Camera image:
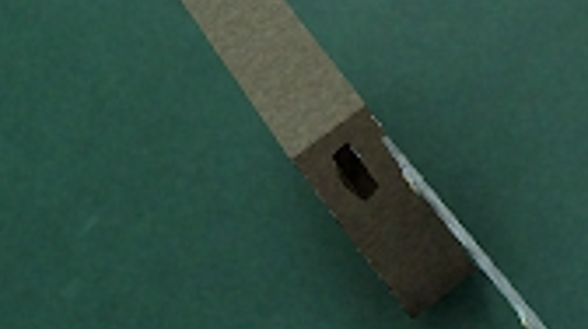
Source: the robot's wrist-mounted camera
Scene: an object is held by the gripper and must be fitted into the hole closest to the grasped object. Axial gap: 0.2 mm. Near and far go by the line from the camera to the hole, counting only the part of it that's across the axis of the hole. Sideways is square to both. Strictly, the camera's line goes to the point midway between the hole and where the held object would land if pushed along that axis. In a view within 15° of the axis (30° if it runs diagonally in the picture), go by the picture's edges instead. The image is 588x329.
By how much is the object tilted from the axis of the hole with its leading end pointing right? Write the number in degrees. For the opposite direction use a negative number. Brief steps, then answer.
Leading end at (396, 154)
30 mm back along its center line: (493, 282)
If it were straight, that would be at (493, 280)
The difference has a component of 1.4 px left
At about 7.28 px/mm, that's 1.4 / 7.28 = 0.2 mm
Its back end leans asin(0.2 / 30) = 0° that way
Answer: 0
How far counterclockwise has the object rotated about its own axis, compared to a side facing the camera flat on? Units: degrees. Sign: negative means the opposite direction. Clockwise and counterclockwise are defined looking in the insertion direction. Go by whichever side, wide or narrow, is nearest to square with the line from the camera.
-2
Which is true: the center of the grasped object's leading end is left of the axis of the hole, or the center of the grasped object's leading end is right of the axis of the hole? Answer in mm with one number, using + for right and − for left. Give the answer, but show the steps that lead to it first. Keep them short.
Leading end at (396, 154), hole at (353, 174)
Gap along the axis ≈ 0.2 mm
Pushed straight in, it lands at (395, 154)
Its miss has a component of 45.8 px right
Scale that way ≈ 6.64 px/mm
Offset = 45.8 / 6.64 = 6.9 mm
Answer: 6.9
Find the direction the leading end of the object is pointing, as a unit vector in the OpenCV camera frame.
[-0.46, -0.47, 0.75]
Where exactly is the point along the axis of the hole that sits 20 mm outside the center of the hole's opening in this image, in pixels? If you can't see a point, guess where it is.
(414, 257)
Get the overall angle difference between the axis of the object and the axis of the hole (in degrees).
1
